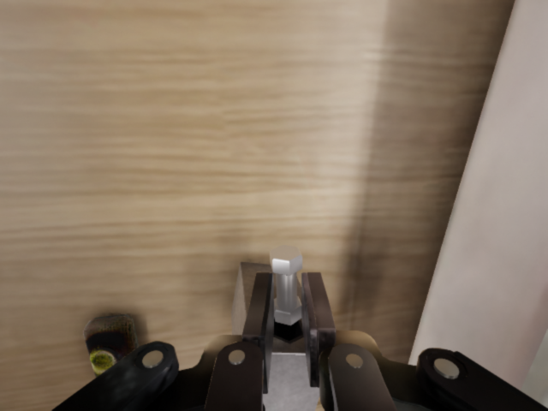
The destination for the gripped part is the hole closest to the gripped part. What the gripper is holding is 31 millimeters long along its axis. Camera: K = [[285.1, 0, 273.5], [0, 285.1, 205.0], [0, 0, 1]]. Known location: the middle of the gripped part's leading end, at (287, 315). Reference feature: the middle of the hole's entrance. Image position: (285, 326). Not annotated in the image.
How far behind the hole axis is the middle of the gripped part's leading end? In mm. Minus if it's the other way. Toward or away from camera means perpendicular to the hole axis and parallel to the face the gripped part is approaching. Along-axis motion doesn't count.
2.6
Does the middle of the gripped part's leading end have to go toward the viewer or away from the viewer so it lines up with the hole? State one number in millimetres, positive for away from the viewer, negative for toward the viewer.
-2.6
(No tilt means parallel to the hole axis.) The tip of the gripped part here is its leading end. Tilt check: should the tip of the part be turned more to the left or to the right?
left
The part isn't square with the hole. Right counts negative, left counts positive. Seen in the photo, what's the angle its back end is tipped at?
12°
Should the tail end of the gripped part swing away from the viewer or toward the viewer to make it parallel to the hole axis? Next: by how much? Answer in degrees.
Away, 8°
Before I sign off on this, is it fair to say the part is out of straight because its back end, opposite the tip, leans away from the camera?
No
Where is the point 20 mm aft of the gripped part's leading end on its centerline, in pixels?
(286, 276)
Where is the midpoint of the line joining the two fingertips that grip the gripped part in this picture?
(287, 289)
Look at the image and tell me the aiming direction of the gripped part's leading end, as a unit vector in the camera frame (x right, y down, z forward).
[0.04, 0.93, 0.37]
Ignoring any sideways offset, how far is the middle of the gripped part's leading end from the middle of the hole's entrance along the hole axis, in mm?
4.2 mm
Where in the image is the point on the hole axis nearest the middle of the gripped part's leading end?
(286, 318)
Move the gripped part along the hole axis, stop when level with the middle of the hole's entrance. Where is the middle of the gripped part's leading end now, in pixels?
(285, 323)
